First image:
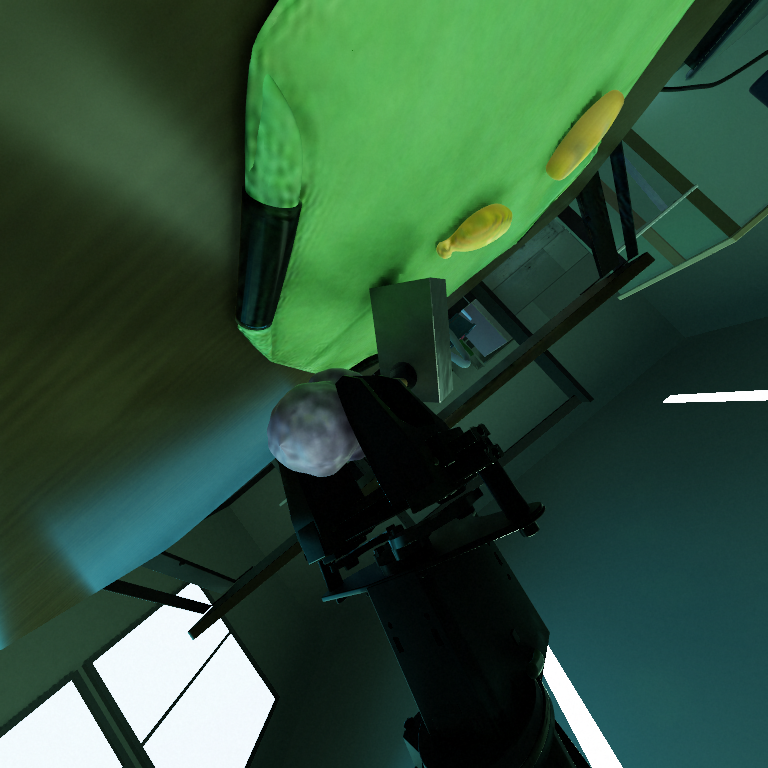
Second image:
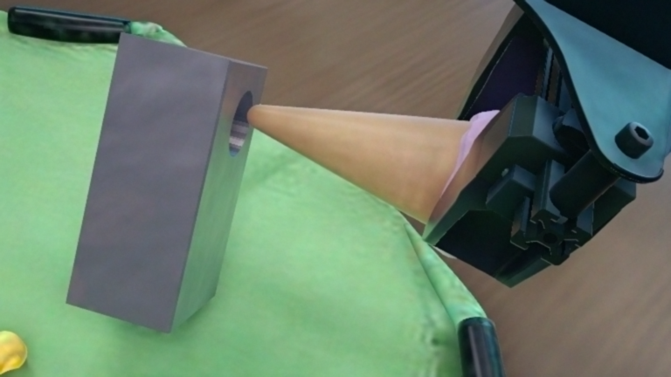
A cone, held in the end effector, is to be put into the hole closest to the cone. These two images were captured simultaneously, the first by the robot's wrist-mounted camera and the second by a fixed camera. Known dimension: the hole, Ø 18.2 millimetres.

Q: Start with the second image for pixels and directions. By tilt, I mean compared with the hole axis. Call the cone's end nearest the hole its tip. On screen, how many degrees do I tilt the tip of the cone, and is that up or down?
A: 3°, down

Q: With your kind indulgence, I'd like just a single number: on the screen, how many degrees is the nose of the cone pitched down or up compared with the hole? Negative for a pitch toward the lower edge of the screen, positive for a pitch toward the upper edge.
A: +3°

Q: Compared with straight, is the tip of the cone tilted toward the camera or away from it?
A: The tip is tilted 2° toward the camera.

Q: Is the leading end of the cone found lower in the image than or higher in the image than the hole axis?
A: higher

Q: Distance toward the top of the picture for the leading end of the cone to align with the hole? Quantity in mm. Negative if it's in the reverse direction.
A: -3

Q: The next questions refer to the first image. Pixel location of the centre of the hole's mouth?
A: x=402, y=376

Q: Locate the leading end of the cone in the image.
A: x=404, y=382

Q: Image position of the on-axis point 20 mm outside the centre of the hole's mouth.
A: x=387, y=385

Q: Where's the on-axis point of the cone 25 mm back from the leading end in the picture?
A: x=383, y=392

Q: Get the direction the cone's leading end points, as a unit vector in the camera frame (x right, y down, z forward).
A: [0.51, -0.23, 0.83]

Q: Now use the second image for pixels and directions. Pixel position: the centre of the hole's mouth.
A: x=241, y=124

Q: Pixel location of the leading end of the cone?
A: x=247, y=113

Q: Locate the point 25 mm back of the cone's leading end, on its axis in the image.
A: x=337, y=141

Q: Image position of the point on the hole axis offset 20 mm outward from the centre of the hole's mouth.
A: x=313, y=142

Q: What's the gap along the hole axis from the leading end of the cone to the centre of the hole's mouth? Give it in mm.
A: 1 mm

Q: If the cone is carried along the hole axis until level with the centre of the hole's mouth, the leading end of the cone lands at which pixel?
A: x=242, y=112

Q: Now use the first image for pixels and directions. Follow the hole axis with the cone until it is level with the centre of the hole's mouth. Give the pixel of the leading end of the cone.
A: x=405, y=381

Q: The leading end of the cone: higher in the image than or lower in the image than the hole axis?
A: lower
